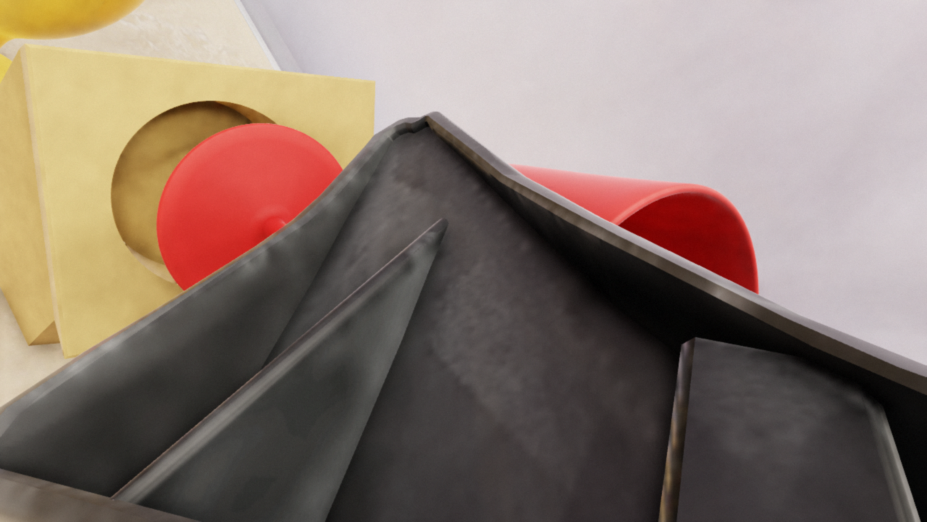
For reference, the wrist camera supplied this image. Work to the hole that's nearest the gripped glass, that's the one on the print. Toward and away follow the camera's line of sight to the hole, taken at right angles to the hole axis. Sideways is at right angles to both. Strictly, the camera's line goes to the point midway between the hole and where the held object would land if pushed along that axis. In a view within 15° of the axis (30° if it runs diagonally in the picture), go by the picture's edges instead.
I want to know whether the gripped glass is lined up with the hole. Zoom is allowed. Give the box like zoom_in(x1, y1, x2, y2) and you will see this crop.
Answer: zoom_in(0, 0, 460, 460)
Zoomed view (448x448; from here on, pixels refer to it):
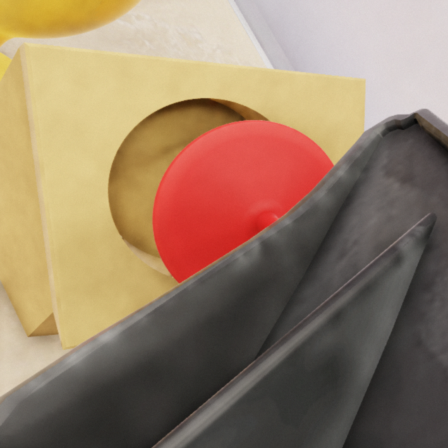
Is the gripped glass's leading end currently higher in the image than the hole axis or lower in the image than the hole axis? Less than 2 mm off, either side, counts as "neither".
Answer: neither
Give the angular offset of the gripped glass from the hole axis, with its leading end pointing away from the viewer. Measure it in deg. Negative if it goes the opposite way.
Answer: -1
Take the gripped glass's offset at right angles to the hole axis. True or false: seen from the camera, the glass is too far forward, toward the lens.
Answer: False
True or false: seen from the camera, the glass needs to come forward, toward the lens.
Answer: True
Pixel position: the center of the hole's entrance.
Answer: (216, 194)
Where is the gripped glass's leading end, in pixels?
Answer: (257, 217)
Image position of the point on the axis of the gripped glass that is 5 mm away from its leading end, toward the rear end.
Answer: (262, 220)
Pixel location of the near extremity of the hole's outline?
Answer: (122, 142)
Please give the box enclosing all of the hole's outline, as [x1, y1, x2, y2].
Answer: [108, 98, 303, 282]
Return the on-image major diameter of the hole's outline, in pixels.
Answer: 196
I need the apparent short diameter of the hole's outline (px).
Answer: 184
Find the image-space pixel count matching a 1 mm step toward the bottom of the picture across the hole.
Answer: 2.4
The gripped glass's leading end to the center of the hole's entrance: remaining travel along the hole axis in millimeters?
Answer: 24.6 mm
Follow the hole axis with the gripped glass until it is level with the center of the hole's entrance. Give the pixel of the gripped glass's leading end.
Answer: (236, 206)
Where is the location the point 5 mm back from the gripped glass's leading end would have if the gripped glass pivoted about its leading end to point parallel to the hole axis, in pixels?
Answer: (262, 220)
